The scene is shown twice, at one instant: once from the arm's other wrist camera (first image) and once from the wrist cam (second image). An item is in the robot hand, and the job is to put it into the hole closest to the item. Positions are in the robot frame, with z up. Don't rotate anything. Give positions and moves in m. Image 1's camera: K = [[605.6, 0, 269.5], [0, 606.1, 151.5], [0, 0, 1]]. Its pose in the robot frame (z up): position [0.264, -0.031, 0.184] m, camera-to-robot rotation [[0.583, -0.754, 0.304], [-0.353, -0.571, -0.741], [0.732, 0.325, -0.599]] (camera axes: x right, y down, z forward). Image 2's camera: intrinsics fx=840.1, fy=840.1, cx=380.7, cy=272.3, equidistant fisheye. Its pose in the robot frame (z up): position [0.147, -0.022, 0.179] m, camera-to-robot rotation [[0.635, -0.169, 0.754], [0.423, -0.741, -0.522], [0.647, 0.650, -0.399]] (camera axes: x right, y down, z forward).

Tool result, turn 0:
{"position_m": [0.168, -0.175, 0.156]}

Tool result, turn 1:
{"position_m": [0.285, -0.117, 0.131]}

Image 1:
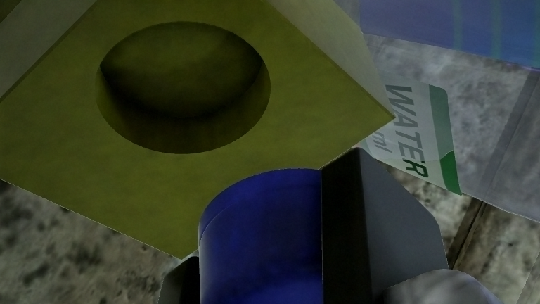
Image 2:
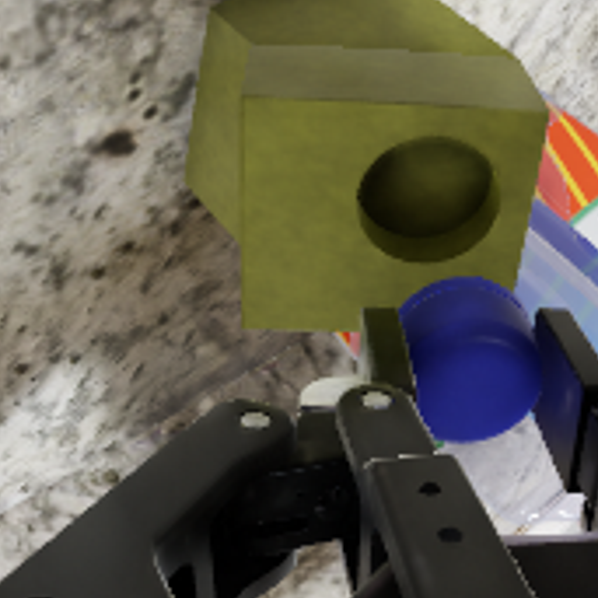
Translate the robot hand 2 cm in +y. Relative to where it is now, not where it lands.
[0.000, 0.020, 0.000]

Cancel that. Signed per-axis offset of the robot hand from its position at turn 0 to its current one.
[0.117, 0.058, -0.025]
